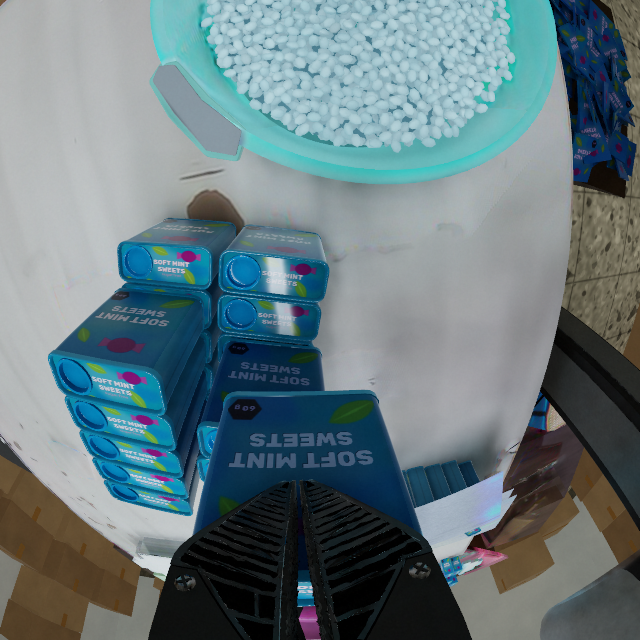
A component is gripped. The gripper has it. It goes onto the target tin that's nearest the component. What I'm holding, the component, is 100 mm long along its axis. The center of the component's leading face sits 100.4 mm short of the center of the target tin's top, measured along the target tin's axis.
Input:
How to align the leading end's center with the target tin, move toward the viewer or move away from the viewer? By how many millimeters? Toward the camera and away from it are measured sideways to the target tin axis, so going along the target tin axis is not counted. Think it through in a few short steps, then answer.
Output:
Leading end at (301, 416), target tin at (268, 319)
Gap along the axis ≈ 100.4 mm
Pushed straight on, it lands at (298, 327)
Its miss has a component of 6.6 px away from the viewer
Scale that way ≈ 1.08 px/mm
Offset = 6.6 / 1.08 = 6.1 mm
Final answer: 6.1 mm toward
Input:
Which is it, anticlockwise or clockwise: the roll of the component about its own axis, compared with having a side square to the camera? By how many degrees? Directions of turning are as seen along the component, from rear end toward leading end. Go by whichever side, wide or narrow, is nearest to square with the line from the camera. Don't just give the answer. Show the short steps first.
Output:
Across its leading end, its midline runs from (226, 415) to (375, 413)
Square to the camera, that would run from (226, 416) to (375, 412)
So it's rolled about 1° clockwise
Final answer: 1° clockwise
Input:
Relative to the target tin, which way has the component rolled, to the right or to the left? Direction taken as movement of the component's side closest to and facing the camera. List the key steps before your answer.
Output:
Across its leading end, its midline runs from (226, 415) to (375, 413)
Matched to the target tin, that would run from (225, 408) to (374, 420)
So it's rolled about 8° to the left
Final answer: left
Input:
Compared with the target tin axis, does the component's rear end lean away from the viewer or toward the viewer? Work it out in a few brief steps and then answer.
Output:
If it were straight, the component would be seen about 46° from end-on
It's seen about 42° from end-on
Its rear end leans 46 - 42 = 4° toward the viewer, so its leading end points away from the viewer
Final answer: toward
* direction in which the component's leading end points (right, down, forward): [-0.07, -0.40, 0.91]
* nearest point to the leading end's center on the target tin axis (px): (256, 406)
